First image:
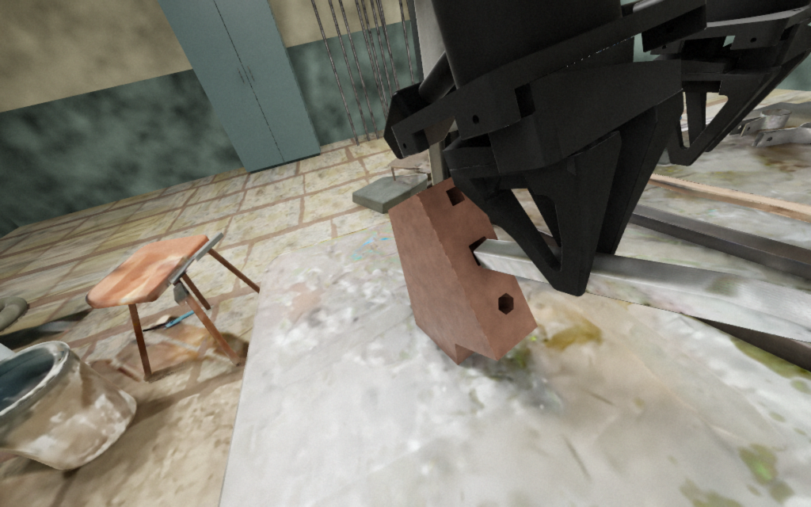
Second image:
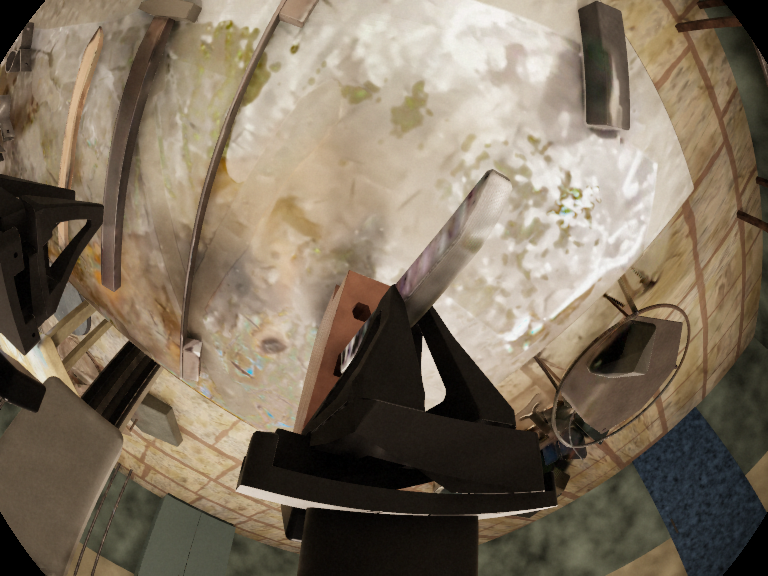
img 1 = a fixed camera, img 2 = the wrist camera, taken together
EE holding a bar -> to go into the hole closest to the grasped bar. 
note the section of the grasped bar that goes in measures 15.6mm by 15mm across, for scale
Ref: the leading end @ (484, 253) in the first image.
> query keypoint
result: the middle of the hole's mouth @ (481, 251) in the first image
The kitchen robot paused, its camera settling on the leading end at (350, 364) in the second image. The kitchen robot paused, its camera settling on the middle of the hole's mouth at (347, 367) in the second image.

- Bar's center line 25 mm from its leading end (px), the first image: (510, 258)
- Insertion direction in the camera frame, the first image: [-0.38, 0.05, 0.92]
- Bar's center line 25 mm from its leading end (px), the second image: (365, 348)

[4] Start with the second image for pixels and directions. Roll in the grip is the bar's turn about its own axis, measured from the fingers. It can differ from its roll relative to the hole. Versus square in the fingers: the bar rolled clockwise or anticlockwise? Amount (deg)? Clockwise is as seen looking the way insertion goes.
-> 10° anticlockwise
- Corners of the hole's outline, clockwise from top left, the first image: (468, 245), (484, 235), (494, 256), (478, 266)
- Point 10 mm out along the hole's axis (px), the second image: (351, 363)

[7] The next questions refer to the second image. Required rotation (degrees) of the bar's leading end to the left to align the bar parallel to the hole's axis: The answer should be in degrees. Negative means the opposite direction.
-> -4

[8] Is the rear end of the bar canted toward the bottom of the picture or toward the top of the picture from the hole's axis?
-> Up

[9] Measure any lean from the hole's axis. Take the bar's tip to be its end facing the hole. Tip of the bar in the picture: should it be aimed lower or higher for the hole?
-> higher
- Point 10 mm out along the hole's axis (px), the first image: (490, 250)
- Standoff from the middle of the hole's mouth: 3.5 mm
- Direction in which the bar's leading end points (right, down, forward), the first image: [-0.42, -0.12, 0.90]
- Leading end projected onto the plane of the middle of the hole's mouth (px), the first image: (481, 253)
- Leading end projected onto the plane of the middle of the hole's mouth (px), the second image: (349, 366)

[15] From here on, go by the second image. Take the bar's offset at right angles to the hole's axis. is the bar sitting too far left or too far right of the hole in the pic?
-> too far right

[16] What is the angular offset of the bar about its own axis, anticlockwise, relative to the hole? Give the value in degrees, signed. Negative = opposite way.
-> +11
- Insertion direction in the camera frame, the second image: [-0.37, 0.46, 0.81]
